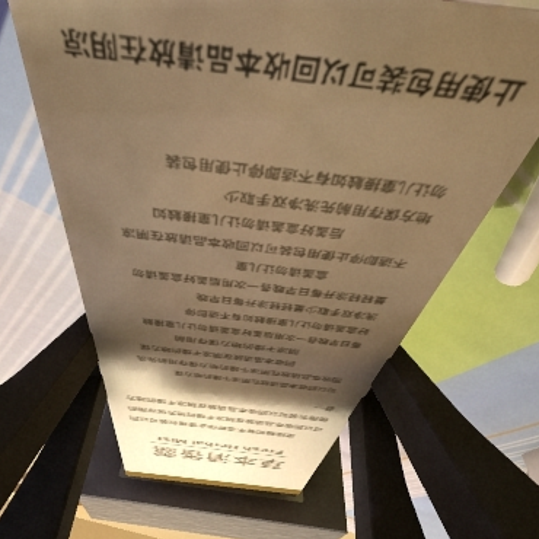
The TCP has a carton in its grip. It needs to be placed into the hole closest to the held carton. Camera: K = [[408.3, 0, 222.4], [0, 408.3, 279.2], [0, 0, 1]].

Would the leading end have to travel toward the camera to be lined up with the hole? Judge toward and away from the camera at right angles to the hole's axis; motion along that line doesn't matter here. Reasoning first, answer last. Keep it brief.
Leading end at (216, 439), hole at (216, 439)
Gap along the axis ≈ 4.5 mm
Pushed straight in, it lands at (215, 444)
Its miss has a component of 4.8 px toward the camera
Scale that way ≈ 2.64 px/mm
Offset = 4.8 / 2.64 = 1.8 mm
Final answer: No
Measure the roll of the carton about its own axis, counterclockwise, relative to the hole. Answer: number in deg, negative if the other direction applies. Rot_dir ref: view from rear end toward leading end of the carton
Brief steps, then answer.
Across its leading end, its midline runs from (136, 430) to (297, 448)
Matched to the hole, that would run from (136, 428) to (297, 450)
So it's rolled about 1° counterclockwise
Final answer: 1
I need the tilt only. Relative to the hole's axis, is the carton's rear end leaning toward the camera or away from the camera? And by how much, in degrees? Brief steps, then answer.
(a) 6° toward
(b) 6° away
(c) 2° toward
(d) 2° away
If it were straight, the carton would be seen about 21° from end-on
It's seen about 23° from end-on
Its rear end leans 23 - 21 = 2° away from the camera, so its leading end points toward the camera
Final answer: d
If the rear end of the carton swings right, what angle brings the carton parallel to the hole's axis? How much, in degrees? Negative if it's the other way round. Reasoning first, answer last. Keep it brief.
Leading end at (216, 439)
50 mm back along its center line: (229, 366)
If it were straight, that would be at (229, 372)
The difference has a component of 1.6 px left
At about 3.56 px/mm, that's 1.6 / 3.56 = 0.4 mm
Its rear end leans asin(0.4 / 50) = 0° that way
Final answer: 0
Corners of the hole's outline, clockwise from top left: (147, 389), (294, 409), (295, 497), (126, 473)
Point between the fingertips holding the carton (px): (236, 322)
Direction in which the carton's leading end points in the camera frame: [-0.08, 0.70, 0.71]
